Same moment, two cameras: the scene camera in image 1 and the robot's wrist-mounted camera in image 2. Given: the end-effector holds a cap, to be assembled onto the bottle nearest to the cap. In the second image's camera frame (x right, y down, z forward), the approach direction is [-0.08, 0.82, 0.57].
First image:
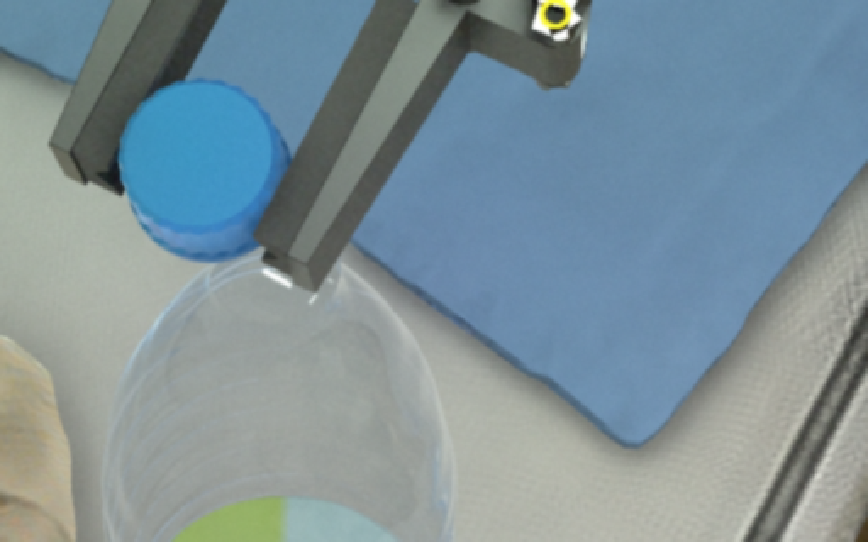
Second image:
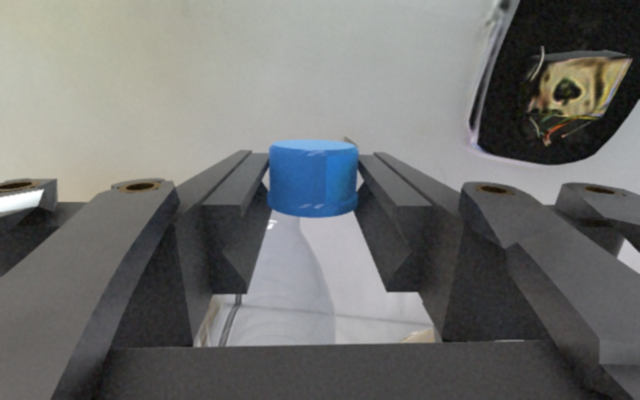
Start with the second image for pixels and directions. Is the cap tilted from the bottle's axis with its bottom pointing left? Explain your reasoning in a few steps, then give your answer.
Bottom at (312, 201)
20 mm back along its center line: (313, 146)
If it were straight, that would be at (317, 151)
The difference has a component of 2.0 px left
At about 2.96 px/mm, that's 2.0 / 2.96 = 0.7 mm
Its top leans asin(0.7 / 20) = 2° that way, so its bottom points right
=> No
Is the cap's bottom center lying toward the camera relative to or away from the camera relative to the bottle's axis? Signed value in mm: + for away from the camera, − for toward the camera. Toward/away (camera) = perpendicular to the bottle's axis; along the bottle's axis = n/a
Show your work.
The second image: bottom at (312, 201), bottle at (267, 207)
The first image: bottom at (211, 181), bottle at (274, 264)
Let g be the gap along the axis, d the offset away from the second image's camera, and s the offset to the right in the second image
s ≈ 17.0 mm
In the second image it looks 1.7 mm out along the axis: 0.8 g + 0.59 d - 0.05 s = 1.7
In the first image it looks 16.4 mm out along the axis: 0.49 g - 0.78 d + 0.39 s = 16.4
Solving: g = 8.5 mm, d = -7.2 mm
=> -7.2
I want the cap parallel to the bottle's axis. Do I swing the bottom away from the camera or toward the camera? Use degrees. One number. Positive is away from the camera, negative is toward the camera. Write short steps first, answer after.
If it were straight, the cap would be seen about 55° from end-on
It's seen about 72° from end-on
Its top leans 72 - 55 = 17° away from the camera, so its bottom points toward the camera
=> 17
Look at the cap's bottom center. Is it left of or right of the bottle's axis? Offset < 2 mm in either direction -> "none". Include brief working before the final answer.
Bottom at (312, 201), bottle at (267, 207)
Gap along the axis ≈ 8.5 mm
Pushed straight on, it lands at (311, 219)
Its miss has a component of 43.9 px right
Scale that way ≈ 2.57 px/mm
Offset = 43.9 / 2.57 = 17.1 mm
=> Right
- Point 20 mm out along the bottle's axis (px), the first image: (273, 212)
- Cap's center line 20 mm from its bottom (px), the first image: (198, 154)
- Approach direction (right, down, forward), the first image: [-0.04, 0.49, 0.87]
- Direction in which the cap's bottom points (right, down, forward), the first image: [0.05, 0.23, 0.97]
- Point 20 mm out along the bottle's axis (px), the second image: (266, 162)
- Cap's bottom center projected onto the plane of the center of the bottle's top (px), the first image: (212, 203)
